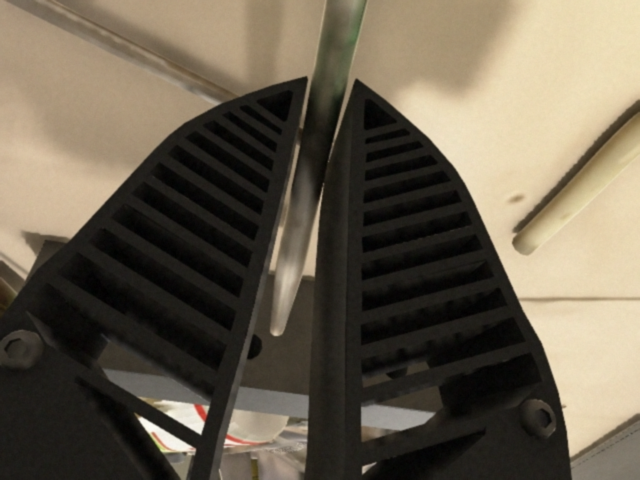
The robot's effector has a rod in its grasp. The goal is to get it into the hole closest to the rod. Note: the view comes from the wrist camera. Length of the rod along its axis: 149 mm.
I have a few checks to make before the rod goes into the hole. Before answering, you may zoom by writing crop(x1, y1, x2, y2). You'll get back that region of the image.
crop(150, 270, 320, 440)
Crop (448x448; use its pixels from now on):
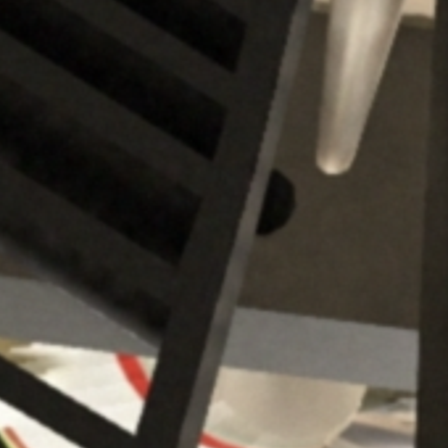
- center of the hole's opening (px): [260, 201]
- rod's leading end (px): [334, 156]
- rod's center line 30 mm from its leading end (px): [362, 26]
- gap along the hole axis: 28.9 mm
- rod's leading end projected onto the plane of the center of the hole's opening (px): [315, 242]
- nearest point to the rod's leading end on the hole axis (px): [270, 109]
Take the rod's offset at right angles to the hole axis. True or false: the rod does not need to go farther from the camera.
False
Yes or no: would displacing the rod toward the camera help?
No
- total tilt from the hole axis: 0 degrees
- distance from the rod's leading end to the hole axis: 8.9 mm
